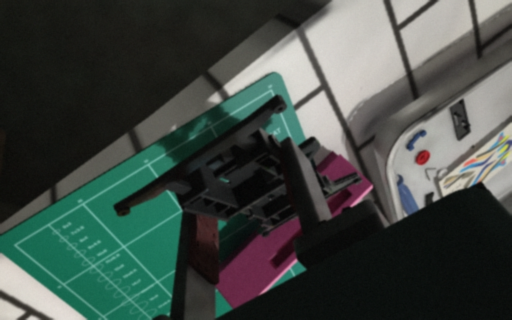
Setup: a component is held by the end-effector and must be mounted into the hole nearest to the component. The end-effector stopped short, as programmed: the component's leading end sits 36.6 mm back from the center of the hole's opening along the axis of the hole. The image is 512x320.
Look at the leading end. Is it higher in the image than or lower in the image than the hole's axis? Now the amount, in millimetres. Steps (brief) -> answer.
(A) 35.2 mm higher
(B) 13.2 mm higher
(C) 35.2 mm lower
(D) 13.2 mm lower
Leading end at (310, 207), hole at (309, 227)
Gap along the axis ≈ 36.6 mm
Pushed straight in, it lands at (317, 210)
Its miss has a component of 17.5 px toward the top of the picture
Scale that way ≈ 1.33 px/mm
Offset = 17.5 / 1.33 = 13.2 mm
Answer: B
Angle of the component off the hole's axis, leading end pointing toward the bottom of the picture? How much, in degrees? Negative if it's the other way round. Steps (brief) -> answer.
Leading end at (310, 207)
50 mm back along its center line: (283, 193)
If it were straight, that would be at (297, 201)
The difference has a component of 7.8 px toward the top of the picture
At about 1.75 px/mm, that's 7.8 / 1.75 = 4.5 mm
Its rear end leans asin(4.5 / 50) = 5° that way, so its leading end points toward the bottom of the picture
Answer: 5
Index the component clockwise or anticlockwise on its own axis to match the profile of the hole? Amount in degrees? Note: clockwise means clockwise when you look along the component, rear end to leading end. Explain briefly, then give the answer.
Across its leading end, its midline runs from (263, 234) to (360, 177)
Matched to the hole, that would run from (271, 246) to (351, 165)
So it's rolled about 15° clockwise
Answer: anticlockwise, 15 degrees
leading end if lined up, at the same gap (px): (301, 226)
